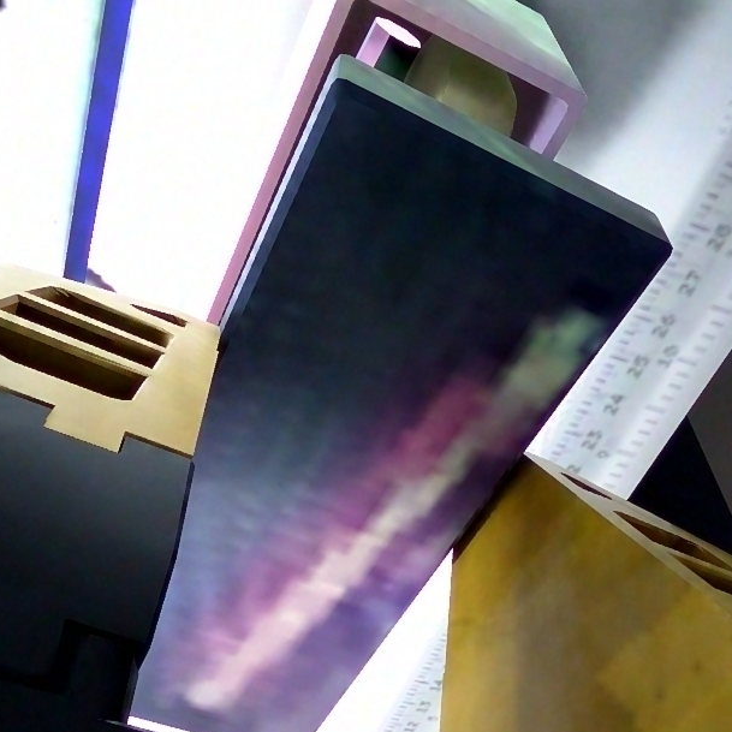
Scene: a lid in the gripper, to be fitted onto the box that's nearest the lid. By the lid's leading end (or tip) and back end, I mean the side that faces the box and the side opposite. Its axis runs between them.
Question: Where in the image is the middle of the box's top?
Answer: (322, 342)

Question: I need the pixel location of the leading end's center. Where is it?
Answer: (314, 477)

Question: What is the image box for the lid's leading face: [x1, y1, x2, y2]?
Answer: [74, 49, 661, 720]

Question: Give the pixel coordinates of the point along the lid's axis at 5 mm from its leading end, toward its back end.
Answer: (311, 503)

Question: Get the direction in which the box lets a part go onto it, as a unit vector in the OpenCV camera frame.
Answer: [-0.05, -0.65, 0.76]

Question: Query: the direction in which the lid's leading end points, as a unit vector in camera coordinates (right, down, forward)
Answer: [-0.02, -0.64, 0.77]

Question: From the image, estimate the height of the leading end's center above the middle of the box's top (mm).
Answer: 26.9

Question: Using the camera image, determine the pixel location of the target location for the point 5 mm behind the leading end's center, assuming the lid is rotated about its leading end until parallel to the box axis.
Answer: (312, 504)

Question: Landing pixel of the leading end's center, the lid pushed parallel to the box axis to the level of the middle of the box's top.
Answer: (319, 358)

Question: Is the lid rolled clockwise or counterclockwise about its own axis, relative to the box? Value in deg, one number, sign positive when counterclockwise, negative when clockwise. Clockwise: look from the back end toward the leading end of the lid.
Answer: -0.6

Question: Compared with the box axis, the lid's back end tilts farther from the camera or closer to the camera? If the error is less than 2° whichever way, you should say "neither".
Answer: neither

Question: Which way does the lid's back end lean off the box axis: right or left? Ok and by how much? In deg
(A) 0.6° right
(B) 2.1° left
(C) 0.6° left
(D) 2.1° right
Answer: B

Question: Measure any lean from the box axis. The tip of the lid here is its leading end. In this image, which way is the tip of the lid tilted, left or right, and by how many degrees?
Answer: Right, 2.1 degrees

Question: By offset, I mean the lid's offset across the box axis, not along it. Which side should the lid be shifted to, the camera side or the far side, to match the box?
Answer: The camera side, 2.8 mm.

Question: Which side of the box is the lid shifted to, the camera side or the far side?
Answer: The far side, 2.8 mm.

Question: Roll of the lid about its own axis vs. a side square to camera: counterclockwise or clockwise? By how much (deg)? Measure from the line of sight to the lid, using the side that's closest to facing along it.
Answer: 18.7° clockwise

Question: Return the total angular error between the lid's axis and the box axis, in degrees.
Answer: 2.2
